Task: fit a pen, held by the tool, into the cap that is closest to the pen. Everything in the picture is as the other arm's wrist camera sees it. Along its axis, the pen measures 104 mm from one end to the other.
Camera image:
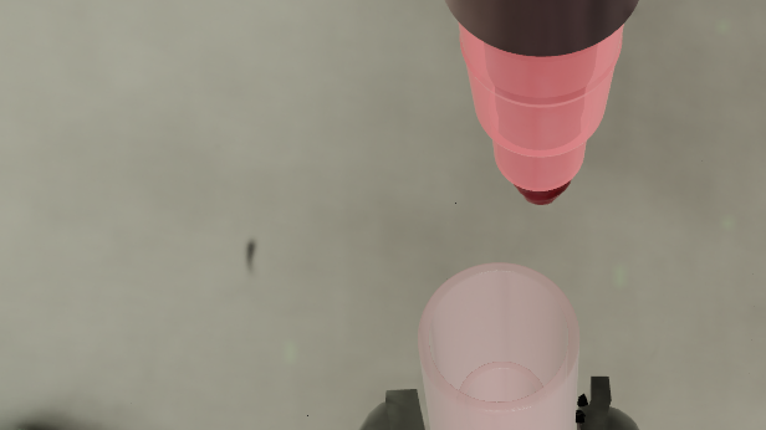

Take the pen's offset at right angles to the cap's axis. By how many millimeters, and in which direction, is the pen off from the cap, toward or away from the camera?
4.8 mm away from the camera

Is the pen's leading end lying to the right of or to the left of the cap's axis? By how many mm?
3.4 mm right

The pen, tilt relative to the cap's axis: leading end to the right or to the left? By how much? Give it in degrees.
0°

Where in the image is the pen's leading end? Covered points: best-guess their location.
(542, 194)

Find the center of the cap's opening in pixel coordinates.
(498, 335)

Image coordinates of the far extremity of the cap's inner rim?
(498, 271)

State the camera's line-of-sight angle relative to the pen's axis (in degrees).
27

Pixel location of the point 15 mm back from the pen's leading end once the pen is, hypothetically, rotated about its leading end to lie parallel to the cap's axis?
(544, 81)

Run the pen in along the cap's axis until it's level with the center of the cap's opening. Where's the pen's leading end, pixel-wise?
(541, 277)
